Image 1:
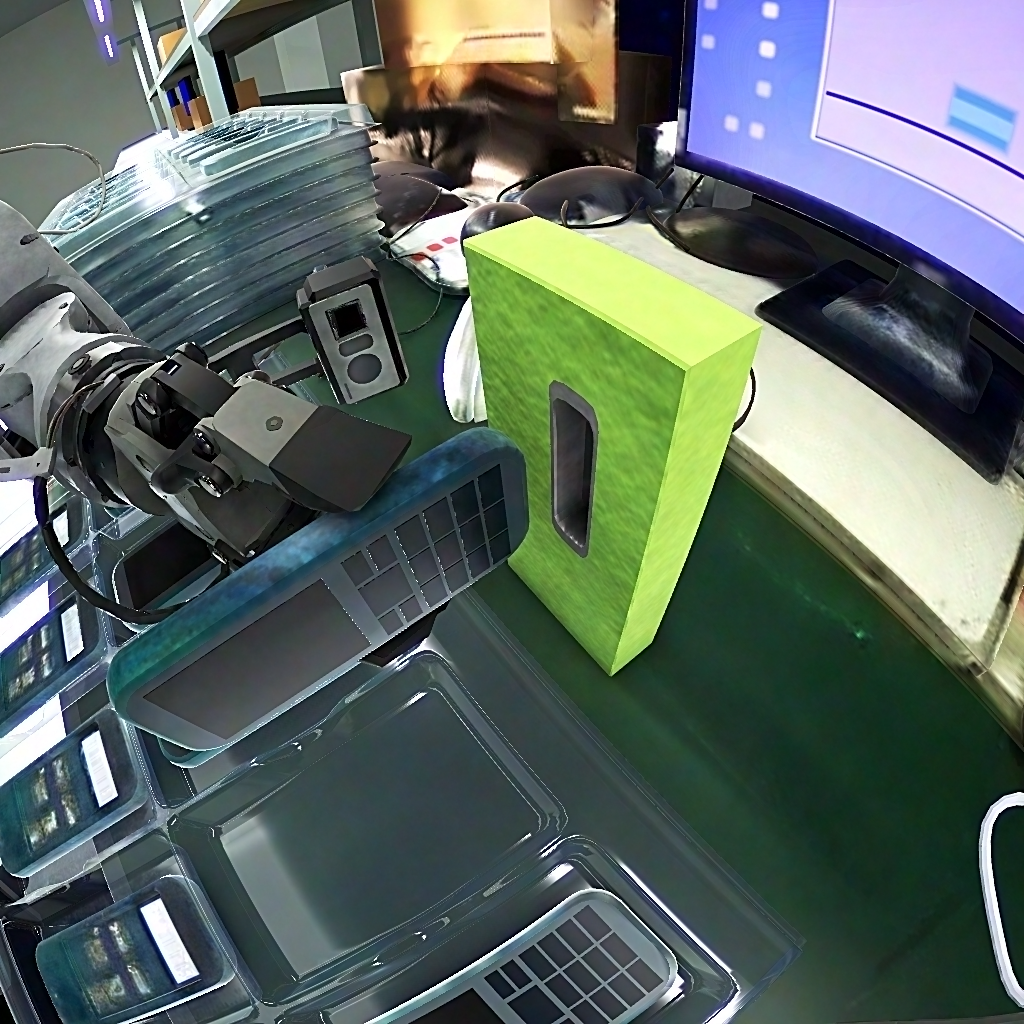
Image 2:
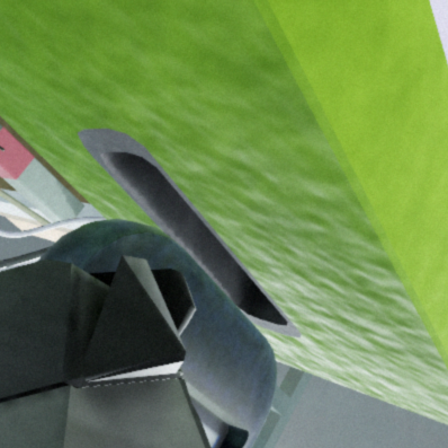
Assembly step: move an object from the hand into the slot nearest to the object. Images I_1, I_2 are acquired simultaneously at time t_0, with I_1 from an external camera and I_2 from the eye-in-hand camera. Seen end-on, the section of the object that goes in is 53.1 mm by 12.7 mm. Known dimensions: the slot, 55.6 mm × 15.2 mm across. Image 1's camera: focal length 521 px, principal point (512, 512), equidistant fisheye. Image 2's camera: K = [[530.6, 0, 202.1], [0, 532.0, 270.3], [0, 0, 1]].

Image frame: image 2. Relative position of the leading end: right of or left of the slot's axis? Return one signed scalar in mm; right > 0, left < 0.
4.6

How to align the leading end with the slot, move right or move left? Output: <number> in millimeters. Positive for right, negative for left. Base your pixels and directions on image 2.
-4.6

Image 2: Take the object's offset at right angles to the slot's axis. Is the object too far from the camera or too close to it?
Too close to the camera, by 12.6 mm.

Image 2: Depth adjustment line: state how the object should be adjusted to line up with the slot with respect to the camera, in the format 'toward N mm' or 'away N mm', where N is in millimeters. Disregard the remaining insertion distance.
away 12.6 mm

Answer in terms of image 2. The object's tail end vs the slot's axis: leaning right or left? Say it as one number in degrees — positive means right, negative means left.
-0.4

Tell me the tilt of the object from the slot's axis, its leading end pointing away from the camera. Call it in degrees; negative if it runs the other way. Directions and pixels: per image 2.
-0.3
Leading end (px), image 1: (519, 483)
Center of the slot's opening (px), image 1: (571, 481)
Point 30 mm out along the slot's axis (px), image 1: (483, 538)
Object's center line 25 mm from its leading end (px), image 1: (448, 528)
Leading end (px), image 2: (211, 287)
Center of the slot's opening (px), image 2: (204, 250)
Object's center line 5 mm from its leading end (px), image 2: (196, 311)
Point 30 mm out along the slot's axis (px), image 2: (121, 383)
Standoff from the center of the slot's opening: 9.3 mm
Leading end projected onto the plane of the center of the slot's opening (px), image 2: (238, 244)
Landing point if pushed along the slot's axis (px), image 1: (543, 467)
